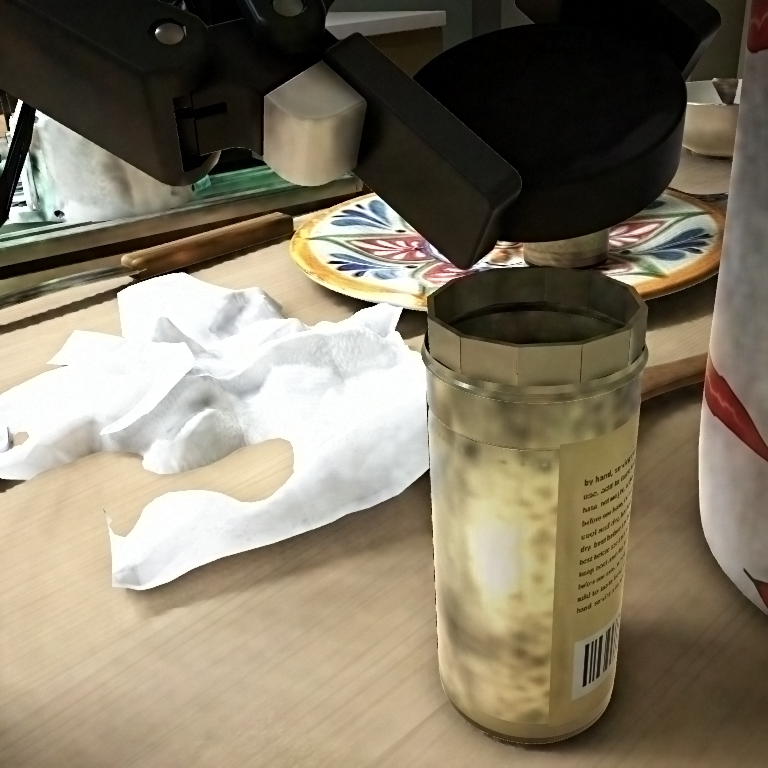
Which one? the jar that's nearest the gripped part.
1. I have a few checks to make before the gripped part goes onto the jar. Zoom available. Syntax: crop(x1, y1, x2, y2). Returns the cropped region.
crop(260, 0, 730, 470)
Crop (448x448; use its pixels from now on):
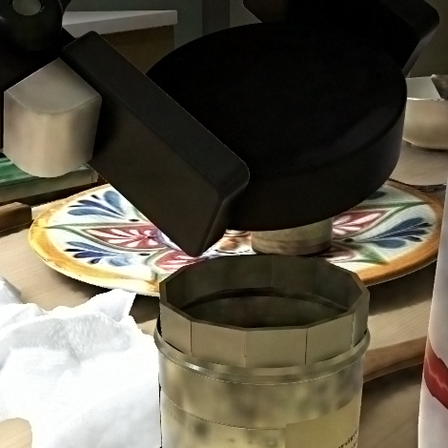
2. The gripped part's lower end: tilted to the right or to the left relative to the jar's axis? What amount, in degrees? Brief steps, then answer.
Lower end at (264, 144)
10 mm back along its center line: (263, 98)
If it were straight, that would be at (265, 90)
The difference has a component of 1.7 px to the left
At about 5.46 px/mm, that's 1.7 / 5.46 = 0.3 mm
Its rear end leans asin(0.3 / 10) = 2° that way, so its lower end points to the right
Final answer: 2° right
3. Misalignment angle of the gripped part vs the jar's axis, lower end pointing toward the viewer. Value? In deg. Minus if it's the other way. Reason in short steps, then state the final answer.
If it were straight, the gripped part would be seen about 78° from end-on
It's seen about 54° from end-on
Its rear end leans 78 - 54 = 24° toward the viewer, so its lower end points away from the viewer
Final answer: -24
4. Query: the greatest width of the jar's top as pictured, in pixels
207
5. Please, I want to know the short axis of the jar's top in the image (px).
77
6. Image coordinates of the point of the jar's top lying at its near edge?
(259, 331)
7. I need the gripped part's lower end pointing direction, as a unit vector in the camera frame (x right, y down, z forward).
[0.16, 0.62, 0.77]
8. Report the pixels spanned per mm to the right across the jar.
4.8
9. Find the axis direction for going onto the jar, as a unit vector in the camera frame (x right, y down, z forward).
[0.06, 0.89, 0.46]
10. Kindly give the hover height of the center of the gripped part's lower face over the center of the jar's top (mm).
29.9
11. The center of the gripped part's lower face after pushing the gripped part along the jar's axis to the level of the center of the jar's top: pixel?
(261, 287)
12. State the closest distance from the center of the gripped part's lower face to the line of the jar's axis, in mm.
0.2
